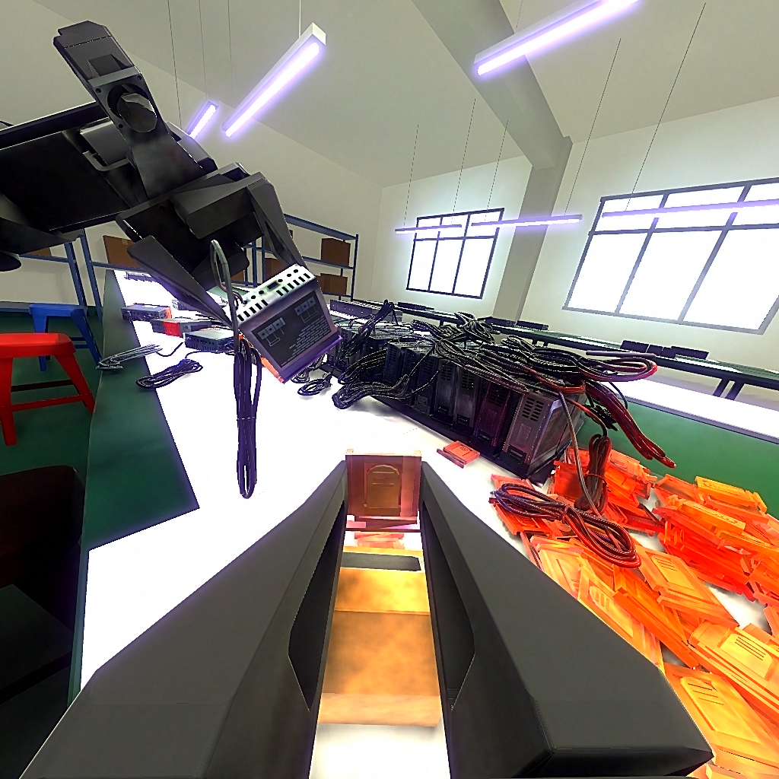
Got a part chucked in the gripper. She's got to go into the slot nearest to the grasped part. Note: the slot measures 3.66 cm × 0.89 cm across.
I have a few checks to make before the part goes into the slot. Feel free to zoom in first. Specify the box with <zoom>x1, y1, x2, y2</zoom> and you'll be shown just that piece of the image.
<zoom>270, 410, 500, 640</zoom>
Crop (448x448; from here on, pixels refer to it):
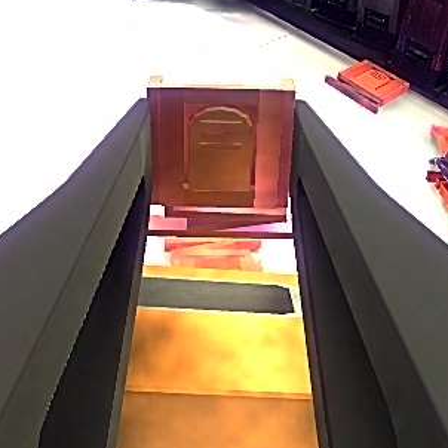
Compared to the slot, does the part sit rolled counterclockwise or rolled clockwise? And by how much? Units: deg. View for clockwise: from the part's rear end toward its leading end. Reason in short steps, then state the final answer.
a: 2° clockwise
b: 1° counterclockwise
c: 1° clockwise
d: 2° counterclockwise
Across its leading end, its midline runs from (142, 229) to (293, 232)
Matched to the slot, that would run from (142, 231) to (293, 229)
So it's rolled about 2° clockwise
So: a
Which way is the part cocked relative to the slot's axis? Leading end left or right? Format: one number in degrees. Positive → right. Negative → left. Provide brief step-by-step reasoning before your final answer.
Leading end at (218, 230)
30 mm back along its center line: (221, 109)
If it were straight, that would be at (233, 94)
The difference has a component of 10.2 px left
At about 4.85 px/mm, that's 10.2 / 4.85 = 2.1 mm
Its rear end leans asin(2.1 / 30) = 4° that way, so its leading end points right
So: +4
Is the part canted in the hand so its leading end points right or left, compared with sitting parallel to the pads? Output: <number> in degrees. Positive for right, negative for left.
0
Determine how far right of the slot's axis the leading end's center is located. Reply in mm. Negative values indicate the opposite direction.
+0.4
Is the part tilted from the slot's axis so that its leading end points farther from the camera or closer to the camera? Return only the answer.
Farther
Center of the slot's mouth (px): (209, 294)
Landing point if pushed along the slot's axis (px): (211, 295)
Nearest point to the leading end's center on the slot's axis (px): (216, 230)
